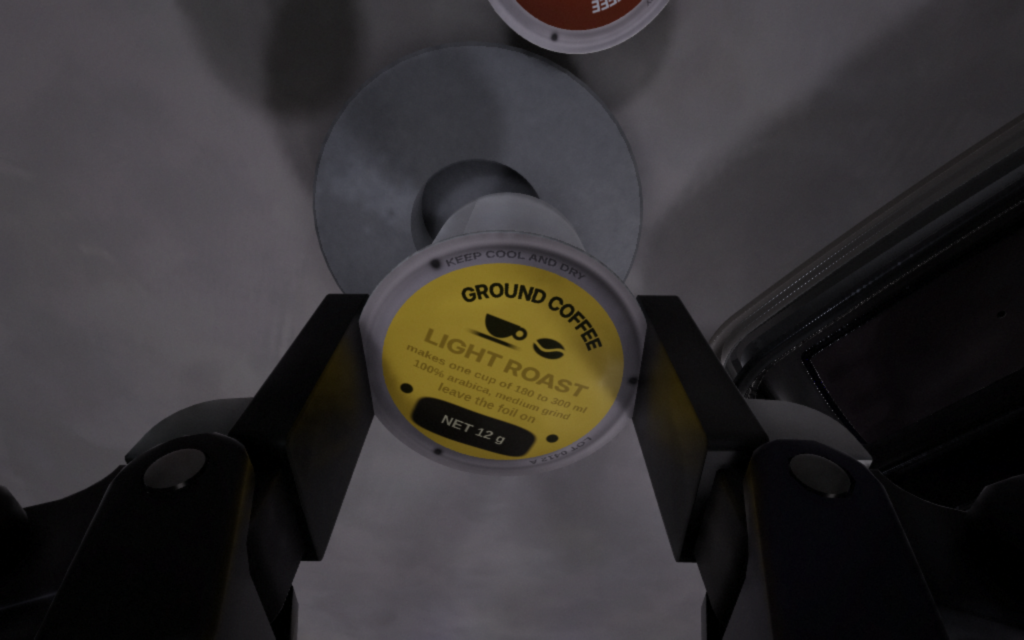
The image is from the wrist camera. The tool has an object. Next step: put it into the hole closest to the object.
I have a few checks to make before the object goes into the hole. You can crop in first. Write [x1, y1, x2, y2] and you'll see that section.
[320, 110, 720, 510]
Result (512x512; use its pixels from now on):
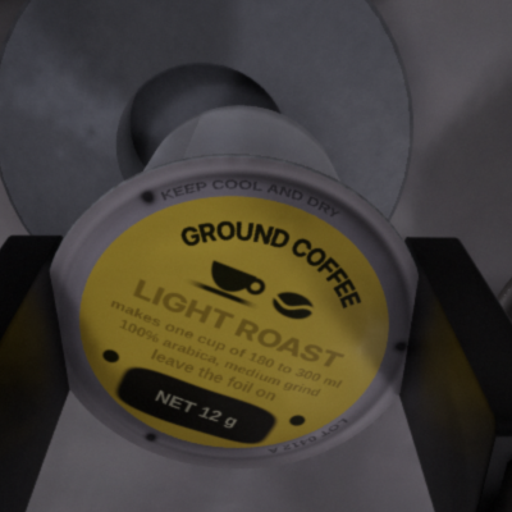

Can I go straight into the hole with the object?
Not yet. Tilt the object's tail end 2.8° nearer to the camera, pivoting on its leading end. Move the object 9 mm to the left and 1 mm further from the camera. Then guide it straight in.
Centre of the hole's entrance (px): [203, 152]
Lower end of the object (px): [240, 198]
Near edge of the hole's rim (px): [210, 63]
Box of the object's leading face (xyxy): [144, 103, 336, 279]
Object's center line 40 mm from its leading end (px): [234, 316]
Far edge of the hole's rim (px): [196, 230]
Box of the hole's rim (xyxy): [116, 63, 289, 230]
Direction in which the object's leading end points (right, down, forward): [0.01, -0.51, 0.86]
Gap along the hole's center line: 30 mm
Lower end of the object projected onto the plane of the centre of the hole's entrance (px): [241, 151]
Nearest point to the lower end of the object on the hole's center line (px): [194, 199]
